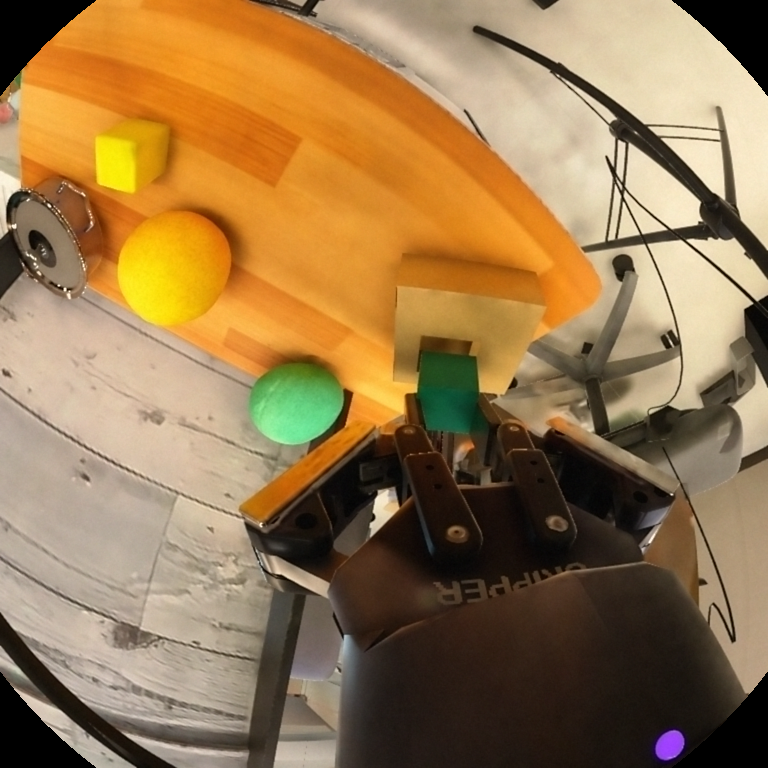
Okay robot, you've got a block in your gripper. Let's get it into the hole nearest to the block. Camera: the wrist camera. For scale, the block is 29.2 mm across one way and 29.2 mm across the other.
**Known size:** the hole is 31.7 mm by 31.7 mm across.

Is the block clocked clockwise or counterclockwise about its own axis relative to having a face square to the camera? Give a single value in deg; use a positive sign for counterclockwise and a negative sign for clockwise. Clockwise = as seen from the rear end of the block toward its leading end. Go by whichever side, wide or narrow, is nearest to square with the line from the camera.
-5

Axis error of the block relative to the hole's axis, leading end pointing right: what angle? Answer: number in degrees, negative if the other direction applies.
0

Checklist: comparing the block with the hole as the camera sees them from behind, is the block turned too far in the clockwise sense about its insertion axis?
No

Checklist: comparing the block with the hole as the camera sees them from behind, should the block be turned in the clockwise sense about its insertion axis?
Yes

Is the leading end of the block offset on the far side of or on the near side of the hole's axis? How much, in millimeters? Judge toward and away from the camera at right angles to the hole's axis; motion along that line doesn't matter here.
5.4 mm to the far side

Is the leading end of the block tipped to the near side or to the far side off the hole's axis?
Far side
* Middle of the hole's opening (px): (446, 358)
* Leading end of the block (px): (446, 374)
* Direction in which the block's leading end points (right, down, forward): [0.17, -0.64, 0.75]
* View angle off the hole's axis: 50°
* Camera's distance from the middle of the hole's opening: 18.4 cm
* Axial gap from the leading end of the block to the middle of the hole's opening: 7.2 mm
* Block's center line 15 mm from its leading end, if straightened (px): (445, 397)
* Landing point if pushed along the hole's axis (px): (446, 364)
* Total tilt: 15°
